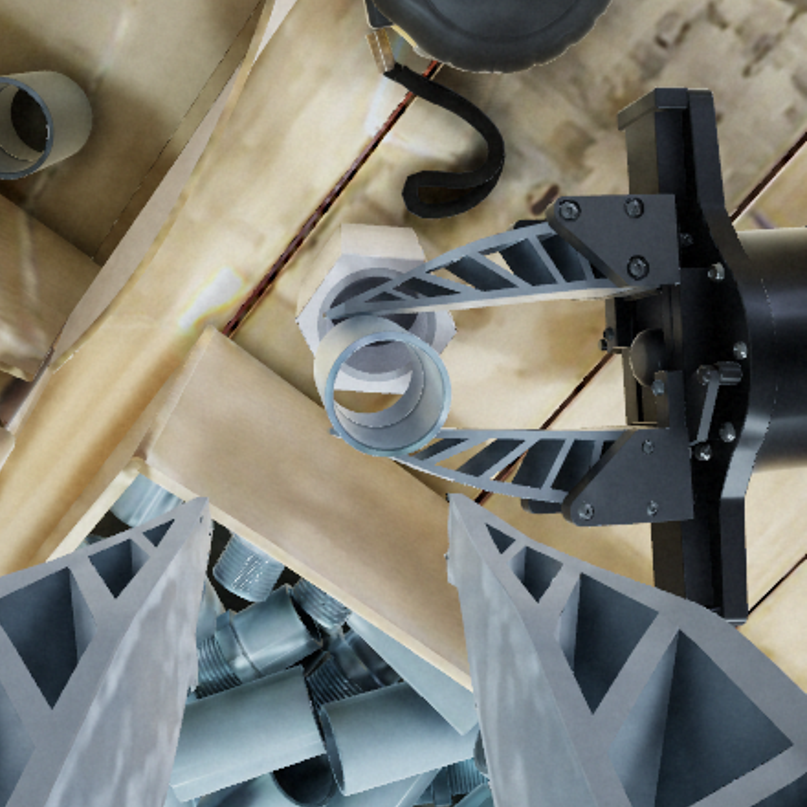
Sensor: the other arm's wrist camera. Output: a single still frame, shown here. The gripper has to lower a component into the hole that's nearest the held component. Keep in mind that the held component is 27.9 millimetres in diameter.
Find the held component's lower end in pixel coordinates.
x=366, y=368
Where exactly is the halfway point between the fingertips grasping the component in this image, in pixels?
x=326, y=373
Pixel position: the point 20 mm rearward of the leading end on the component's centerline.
x=374, y=378
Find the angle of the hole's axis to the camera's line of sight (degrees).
16°
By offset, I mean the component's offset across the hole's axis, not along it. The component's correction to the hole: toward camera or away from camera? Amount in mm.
Toward camera, 1.4 mm.
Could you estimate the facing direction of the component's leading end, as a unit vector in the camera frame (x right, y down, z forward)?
[-0.07, -0.12, 0.99]
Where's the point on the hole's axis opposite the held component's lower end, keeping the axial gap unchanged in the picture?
x=381, y=361
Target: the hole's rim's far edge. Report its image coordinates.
x=381, y=373
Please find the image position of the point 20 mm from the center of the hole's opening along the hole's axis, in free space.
x=379, y=345
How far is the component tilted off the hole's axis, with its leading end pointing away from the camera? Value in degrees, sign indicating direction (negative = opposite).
10
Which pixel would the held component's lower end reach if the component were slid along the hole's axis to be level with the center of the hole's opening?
x=363, y=331
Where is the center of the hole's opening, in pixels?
x=376, y=325
